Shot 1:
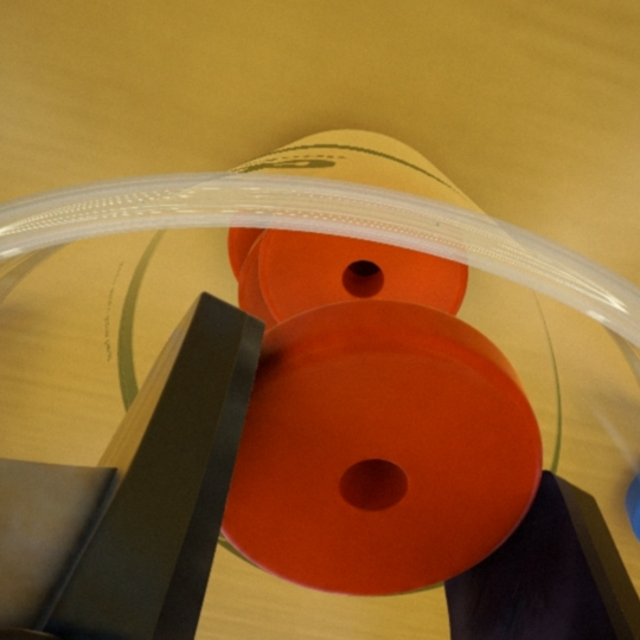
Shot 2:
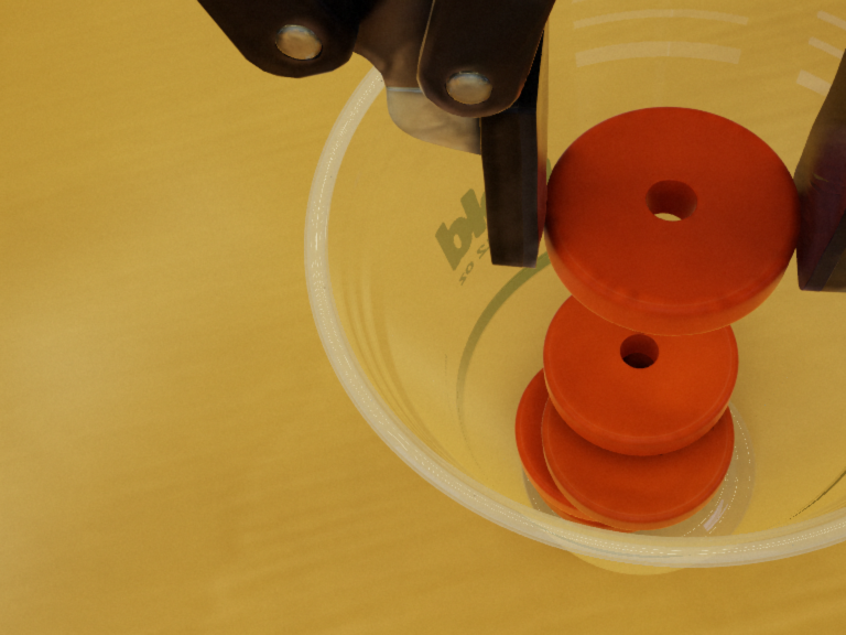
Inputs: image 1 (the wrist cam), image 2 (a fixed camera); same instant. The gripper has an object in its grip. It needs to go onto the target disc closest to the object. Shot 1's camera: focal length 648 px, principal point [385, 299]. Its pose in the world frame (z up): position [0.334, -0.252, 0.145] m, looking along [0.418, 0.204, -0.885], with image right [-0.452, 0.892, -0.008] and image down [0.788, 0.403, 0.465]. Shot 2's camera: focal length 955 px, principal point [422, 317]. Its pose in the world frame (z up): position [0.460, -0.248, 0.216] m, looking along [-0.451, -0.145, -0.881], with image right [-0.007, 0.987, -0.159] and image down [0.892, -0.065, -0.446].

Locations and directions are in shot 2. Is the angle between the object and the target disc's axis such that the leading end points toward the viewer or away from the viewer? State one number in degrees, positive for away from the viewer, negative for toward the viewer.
-2
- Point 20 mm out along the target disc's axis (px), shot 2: [644, 304]
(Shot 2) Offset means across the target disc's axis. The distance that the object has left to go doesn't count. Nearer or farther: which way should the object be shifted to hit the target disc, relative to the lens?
Nearer
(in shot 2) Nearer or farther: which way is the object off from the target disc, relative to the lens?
Farther
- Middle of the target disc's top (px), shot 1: [363, 280]
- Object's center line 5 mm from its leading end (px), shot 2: [668, 215]
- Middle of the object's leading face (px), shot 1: [370, 431]
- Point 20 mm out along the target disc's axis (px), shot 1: [358, 337]
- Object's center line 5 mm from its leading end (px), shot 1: [372, 459]
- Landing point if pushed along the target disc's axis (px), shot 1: [377, 280]
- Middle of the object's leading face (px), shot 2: [664, 233]
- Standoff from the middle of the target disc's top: 42.0 mm
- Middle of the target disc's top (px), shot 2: [639, 350]
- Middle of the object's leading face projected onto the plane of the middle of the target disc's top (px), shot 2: [650, 345]
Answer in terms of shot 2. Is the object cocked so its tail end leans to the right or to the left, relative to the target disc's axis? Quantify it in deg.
3° right
